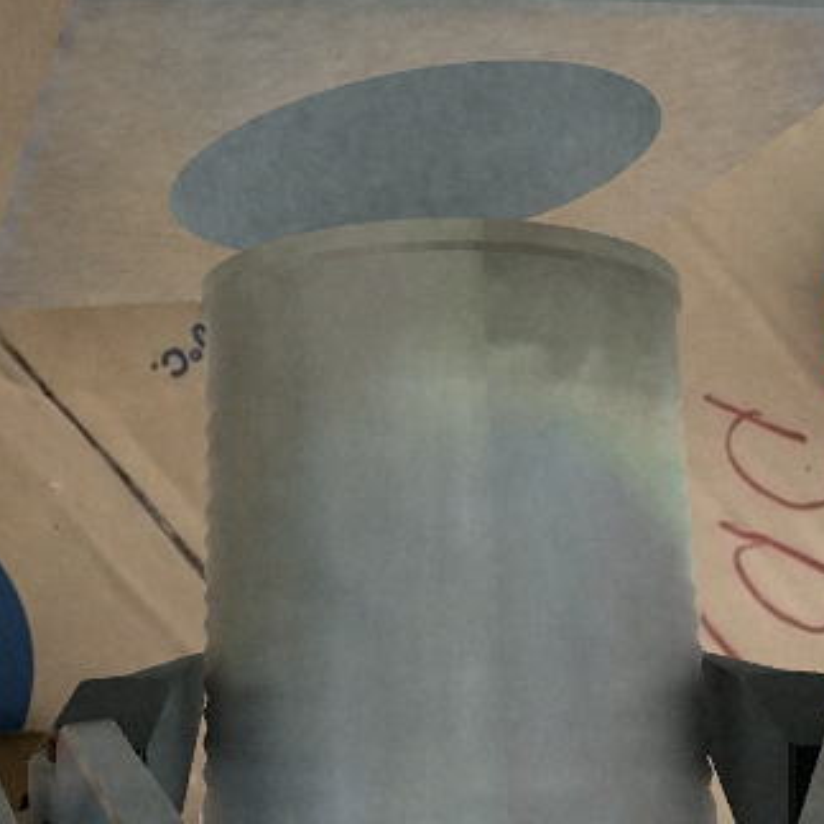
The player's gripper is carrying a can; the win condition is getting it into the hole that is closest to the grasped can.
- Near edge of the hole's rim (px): (396, 69)
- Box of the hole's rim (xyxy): [169, 60, 661, 256]
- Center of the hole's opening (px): (415, 172)
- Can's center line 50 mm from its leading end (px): (443, 617)
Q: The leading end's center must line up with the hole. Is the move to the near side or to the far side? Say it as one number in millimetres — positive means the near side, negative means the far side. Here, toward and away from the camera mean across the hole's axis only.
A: +7.1
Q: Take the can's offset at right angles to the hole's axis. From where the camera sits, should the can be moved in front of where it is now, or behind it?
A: in front
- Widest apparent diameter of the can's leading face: 479 px
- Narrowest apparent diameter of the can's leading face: 138 px
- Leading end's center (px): (437, 297)
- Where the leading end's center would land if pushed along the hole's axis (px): (417, 188)
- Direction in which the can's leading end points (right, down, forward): [0.00, -0.96, 0.28]
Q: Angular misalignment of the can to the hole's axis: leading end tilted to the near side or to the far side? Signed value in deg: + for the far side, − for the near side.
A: +1
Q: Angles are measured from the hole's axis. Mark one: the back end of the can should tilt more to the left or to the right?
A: right
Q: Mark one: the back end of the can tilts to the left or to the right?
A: left
